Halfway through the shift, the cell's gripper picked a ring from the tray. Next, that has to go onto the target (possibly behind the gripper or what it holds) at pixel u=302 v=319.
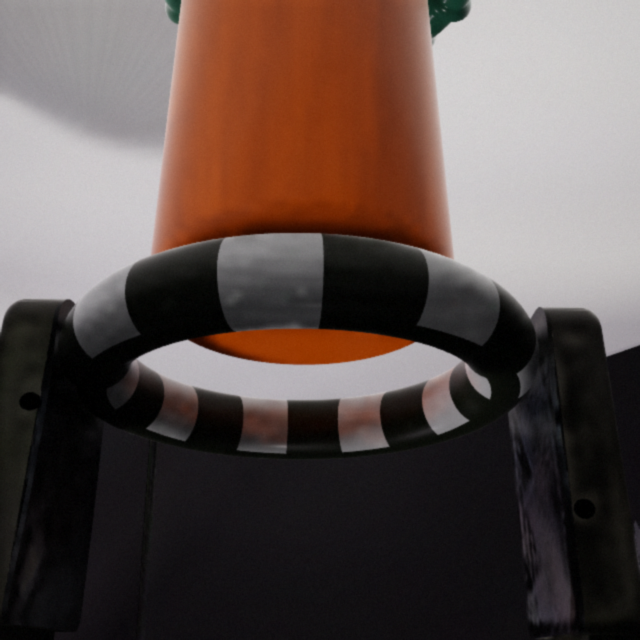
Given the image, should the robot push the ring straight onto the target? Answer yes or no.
No. Shift the ring 2.1 mm toward the camera. Then guide it straight on.
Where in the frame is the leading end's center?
(300, 338)
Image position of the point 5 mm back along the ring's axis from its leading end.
(300, 374)
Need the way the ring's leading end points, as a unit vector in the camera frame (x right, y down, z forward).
[-0.01, -0.91, 0.42]
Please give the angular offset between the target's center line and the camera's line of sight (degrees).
65
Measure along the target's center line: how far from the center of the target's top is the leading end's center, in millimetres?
1.9 mm
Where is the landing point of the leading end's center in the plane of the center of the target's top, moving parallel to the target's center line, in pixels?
(300, 325)
